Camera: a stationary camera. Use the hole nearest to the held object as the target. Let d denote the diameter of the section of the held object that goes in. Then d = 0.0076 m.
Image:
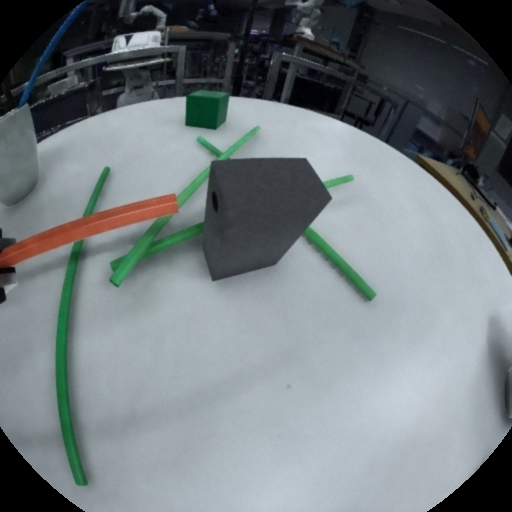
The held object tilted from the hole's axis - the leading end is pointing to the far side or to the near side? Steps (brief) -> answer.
If it were straight, the held object would be seen about 87° from end-on
It's seen about 82° from end-on
Its back end leans 87 - 82 = 5° to the near side, so its leading end points to the far side
=> Far side
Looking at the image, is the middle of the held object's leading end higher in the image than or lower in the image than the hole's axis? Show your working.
Leading end at [176, 203], hole at [214, 201]
Gap along the axis ≈ 14.3 mm
Pushed straight in, it lands at [212, 197]
Its miss has a component of 4.7 px toward the top of the picture
Scale that way ≈ 2.59 px/mm
Offset = 4.7 / 2.59 = 1.8 mm
=> Higher
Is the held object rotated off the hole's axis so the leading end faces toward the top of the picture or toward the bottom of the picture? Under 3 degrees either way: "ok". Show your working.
Leading end at [176, 203]
50 mm back along its center line: [54, 238]
If it were straight, that would be at [57, 232]
The difference has a component of 4.6 px toward the bottom of the picture
At about 2.66 px/mm, that's 4.6 / 2.66 = 1.7 mm
Its back end leans asin(1.7 / 50) = 2° that way, so its leading end points toward the top of the picture
=> ok
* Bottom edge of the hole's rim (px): [216, 212]
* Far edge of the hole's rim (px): [212, 201]
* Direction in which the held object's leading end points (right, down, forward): [0.86, -0.27, 0.43]
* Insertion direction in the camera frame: [0.90, -0.22, 0.37]
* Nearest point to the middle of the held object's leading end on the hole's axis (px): [177, 207]
